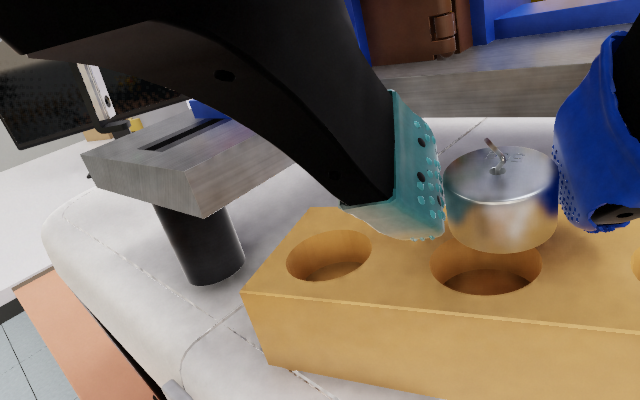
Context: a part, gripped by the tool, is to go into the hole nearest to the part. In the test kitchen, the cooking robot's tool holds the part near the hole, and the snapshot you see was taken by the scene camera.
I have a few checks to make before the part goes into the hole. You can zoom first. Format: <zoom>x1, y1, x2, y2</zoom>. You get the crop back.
<zoom>380, 70, 640, 330</zoom>
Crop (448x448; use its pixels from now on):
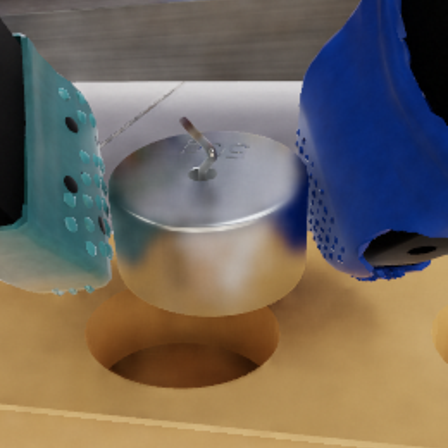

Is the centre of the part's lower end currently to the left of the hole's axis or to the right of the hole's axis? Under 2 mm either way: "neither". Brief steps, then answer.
Leading end at (207, 261), hole at (177, 328)
Gap along the axis ≈ 6.7 mm
Pushed straight in, it lands at (210, 300)
Its miss has a component of 34.8 px to the right
Scale that way ≈ 7.46 px/mm
Offset = 34.8 / 7.46 = 4.7 mm
Answer: right

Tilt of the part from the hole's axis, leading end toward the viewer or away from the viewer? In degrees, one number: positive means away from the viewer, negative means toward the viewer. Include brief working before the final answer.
If it were straight, the part would be seen about 58° from end-on
It's seen about 52° from end-on
Its top leans 58 - 52 = 6° toward the viewer, so its leading end points away from the viewer
Answer: 6

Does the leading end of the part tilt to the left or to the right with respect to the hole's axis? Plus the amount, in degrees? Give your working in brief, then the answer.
Leading end at (207, 261)
20 mm back along its center line: (200, 139)
If it were straight, that would be at (198, 132)
The difference has a component of 1.4 px to the right
At about 8.33 px/mm, that's 1.4 / 8.33 = 0.2 mm
Its top leans asin(0.2 / 20) = 1° that way, so its leading end points to the left
Answer: left, 1 degree

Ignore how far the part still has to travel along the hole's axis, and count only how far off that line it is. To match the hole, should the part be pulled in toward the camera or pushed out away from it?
Pulled in

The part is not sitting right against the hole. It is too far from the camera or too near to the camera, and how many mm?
Too far from the camera, by 6.6 mm.
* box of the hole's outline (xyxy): [85, 279, 280, 388]
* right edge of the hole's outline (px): (279, 325)
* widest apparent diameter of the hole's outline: 195 px
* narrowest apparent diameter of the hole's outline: 109 px
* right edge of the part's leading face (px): (304, 257)
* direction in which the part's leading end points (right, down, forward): [0.26, 0.82, 0.52]
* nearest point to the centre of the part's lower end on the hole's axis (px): (173, 288)
